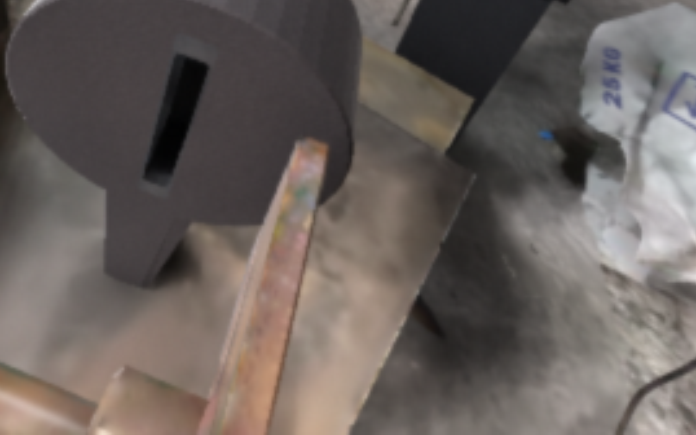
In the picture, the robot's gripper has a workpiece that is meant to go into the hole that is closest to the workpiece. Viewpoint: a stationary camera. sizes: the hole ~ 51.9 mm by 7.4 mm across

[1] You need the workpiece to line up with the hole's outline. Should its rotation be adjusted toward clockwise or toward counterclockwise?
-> It should be adjusted toward clockwise.
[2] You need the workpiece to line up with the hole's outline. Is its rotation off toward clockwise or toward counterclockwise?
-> It's off toward counterclockwise.
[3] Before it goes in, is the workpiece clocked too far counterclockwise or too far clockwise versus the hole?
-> counterclockwise
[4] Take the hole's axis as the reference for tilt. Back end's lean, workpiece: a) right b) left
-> b
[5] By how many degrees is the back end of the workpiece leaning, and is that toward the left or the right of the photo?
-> 3°, toward the left.
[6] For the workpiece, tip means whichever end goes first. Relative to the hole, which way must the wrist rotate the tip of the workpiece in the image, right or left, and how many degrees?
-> Left, 3 degrees
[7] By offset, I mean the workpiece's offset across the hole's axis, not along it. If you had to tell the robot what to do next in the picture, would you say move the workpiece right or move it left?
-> I'd say move it left.
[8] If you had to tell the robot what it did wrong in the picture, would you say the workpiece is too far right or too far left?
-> I'd say it's too far right.
